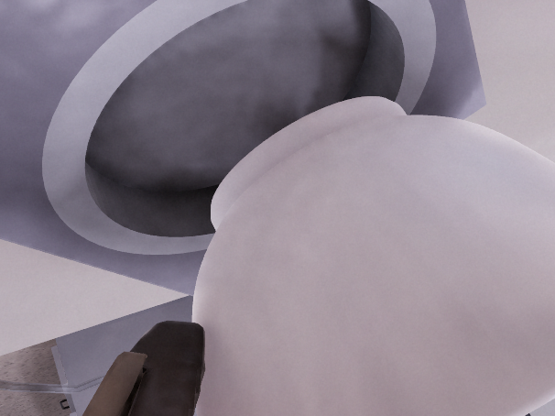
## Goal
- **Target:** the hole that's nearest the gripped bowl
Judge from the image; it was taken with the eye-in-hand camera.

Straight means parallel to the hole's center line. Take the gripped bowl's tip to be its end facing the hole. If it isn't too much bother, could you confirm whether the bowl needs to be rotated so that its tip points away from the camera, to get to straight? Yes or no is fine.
Yes

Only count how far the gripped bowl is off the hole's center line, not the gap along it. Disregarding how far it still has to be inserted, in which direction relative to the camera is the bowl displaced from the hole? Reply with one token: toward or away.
away

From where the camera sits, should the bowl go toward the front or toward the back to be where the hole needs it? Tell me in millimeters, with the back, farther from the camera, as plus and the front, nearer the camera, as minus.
-14.6 mm

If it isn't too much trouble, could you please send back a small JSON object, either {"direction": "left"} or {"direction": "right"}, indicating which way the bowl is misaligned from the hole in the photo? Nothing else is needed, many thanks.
{"direction": "right"}
